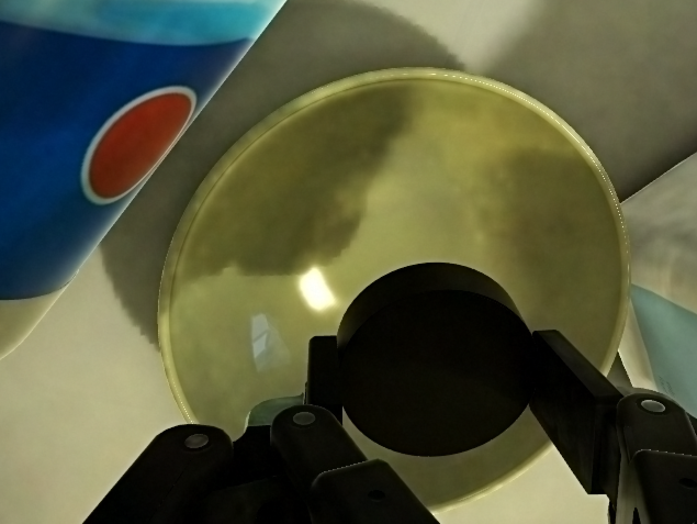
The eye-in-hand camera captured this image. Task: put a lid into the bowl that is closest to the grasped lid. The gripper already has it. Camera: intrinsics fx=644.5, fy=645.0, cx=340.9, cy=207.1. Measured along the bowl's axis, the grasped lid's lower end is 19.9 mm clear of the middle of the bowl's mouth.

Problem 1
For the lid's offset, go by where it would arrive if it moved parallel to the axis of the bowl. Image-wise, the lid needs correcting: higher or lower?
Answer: Lower

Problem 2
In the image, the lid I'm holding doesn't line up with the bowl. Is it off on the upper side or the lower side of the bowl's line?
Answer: upper

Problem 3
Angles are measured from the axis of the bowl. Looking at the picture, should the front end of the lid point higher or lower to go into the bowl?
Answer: lower

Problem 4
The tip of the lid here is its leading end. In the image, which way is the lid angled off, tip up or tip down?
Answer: Tip up

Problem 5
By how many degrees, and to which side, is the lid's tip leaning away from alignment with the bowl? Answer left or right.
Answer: 7 degrees, right

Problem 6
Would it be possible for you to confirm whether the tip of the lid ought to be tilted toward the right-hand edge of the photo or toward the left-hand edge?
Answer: It ought to be tilted toward the left-hand edge.

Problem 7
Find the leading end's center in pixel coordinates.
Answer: (429, 344)

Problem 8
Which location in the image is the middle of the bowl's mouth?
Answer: (407, 316)

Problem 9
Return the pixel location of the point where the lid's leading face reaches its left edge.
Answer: (335, 345)

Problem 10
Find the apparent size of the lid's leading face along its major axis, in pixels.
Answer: 187 px

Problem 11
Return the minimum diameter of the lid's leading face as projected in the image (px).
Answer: 155 px

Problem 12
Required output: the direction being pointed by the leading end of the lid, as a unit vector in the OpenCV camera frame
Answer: [-0.04, -0.39, 0.92]

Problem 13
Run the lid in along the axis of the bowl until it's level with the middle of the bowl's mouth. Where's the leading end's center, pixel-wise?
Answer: (408, 313)
